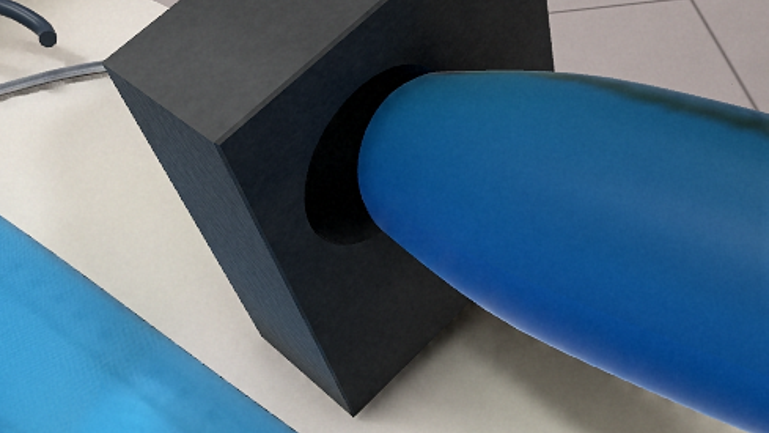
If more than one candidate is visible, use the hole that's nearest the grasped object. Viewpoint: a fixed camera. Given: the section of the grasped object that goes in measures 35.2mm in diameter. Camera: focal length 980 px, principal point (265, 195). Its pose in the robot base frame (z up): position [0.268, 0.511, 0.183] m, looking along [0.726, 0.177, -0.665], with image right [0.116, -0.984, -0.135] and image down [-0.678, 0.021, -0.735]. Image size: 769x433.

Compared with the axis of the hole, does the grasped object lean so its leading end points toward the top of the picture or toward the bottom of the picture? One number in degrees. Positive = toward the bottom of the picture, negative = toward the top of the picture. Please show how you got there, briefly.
Leading end at (413, 152)
50 mm back along its center line: (659, 237)
If it were straight, that would be at (657, 298)
The difference has a component of 51.2 px toward the top of the picture
At about 7.0 px/mm, that's 51.2 / 7.0 = 7.3 mm
Its rear end leans asin(7.3 / 50) = 8° that way, so its leading end points toward the bottom of the picture
So: 8
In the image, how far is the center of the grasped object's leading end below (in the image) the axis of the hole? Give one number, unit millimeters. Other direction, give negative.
-3.9
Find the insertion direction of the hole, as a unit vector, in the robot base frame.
[0.70, 0.72, 0.00]
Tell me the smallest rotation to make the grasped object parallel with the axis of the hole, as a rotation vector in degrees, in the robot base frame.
[10, -9, 0]
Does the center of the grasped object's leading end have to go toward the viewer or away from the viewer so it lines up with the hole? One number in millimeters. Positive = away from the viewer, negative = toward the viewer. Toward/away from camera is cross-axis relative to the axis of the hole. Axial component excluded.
-3.2
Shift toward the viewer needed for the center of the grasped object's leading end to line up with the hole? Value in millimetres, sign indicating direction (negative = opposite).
3.2
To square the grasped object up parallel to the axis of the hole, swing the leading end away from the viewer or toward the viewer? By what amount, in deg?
11 deg toward
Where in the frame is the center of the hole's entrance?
(380, 157)
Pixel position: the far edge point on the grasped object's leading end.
(459, 178)
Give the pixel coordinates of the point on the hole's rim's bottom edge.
(327, 242)
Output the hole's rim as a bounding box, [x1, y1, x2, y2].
[304, 63, 449, 244]
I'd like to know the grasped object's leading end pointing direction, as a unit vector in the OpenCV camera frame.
[-0.58, -0.27, 0.77]
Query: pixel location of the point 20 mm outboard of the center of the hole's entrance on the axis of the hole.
(463, 209)
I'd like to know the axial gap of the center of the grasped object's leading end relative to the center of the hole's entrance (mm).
3.4
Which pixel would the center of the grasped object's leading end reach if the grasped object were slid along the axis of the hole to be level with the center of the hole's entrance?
(400, 144)
